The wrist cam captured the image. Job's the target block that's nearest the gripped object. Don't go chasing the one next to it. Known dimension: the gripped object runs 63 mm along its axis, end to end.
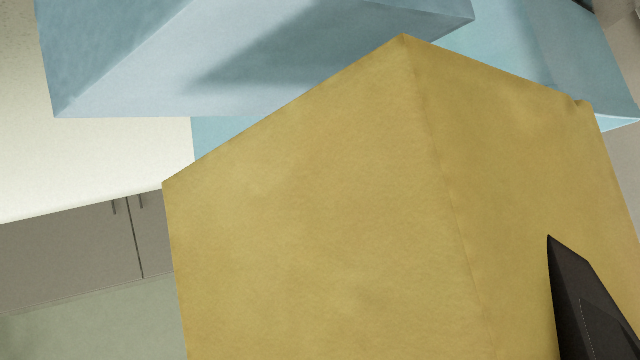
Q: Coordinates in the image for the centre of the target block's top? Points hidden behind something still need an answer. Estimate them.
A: (268, 68)

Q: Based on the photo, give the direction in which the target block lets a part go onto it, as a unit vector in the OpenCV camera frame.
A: [-0.24, -0.96, 0.13]

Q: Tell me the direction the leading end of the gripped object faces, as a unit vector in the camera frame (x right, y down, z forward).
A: [-0.19, -0.94, 0.29]

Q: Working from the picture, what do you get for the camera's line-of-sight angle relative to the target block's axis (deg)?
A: 72

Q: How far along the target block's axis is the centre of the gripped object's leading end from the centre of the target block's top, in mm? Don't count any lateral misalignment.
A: 20.1 mm

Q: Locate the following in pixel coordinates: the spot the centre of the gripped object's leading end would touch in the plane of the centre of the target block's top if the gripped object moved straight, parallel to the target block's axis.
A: (353, 43)

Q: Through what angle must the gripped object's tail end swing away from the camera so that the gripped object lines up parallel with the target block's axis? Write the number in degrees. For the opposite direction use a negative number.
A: 10

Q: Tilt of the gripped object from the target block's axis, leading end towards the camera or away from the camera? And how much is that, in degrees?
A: 10° away

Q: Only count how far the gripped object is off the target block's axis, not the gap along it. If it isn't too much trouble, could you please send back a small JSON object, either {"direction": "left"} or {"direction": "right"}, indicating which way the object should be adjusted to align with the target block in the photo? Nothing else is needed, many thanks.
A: {"direction": "left"}

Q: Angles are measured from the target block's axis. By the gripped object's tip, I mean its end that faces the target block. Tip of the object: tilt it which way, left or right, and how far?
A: 2° to the left

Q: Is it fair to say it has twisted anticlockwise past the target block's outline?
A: No

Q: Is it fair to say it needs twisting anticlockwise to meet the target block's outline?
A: Yes

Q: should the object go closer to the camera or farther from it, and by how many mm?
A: farther from the camera, 1.7 mm

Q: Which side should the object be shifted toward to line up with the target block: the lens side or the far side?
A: the far side
